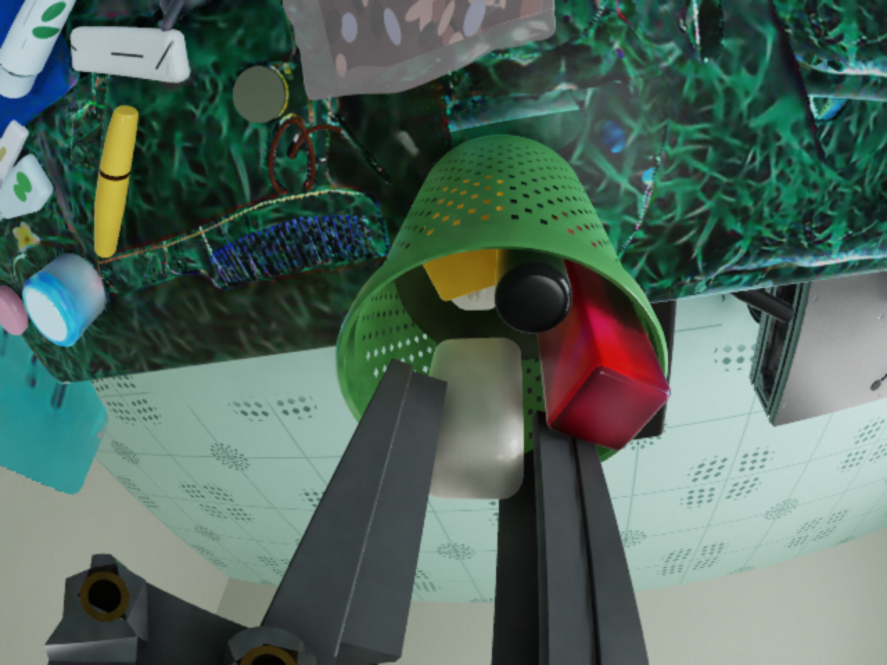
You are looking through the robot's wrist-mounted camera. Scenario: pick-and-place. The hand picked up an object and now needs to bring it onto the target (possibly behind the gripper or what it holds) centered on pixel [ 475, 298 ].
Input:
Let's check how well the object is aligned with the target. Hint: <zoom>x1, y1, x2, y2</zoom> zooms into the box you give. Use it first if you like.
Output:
<zoom>350, 230, 640, 520</zoom>
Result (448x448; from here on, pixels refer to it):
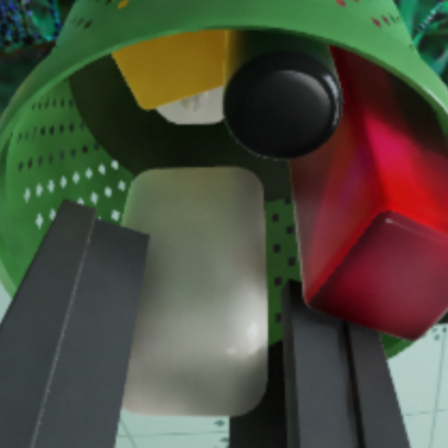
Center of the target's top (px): (192, 106)
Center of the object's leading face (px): (198, 218)
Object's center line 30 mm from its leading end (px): (186, 358)
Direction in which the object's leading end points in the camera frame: [0.11, -0.55, 0.83]
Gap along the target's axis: 48 mm
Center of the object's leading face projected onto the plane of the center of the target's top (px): (209, 67)
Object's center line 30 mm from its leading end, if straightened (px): (185, 368)
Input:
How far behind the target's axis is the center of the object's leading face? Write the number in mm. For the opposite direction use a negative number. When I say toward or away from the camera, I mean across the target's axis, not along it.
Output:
-10
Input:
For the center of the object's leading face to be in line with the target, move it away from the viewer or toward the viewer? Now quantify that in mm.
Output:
Away, 10 mm
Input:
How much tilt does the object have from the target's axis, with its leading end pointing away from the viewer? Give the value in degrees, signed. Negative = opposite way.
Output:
4
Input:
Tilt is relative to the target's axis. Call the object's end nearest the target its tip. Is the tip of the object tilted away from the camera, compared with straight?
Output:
Yes
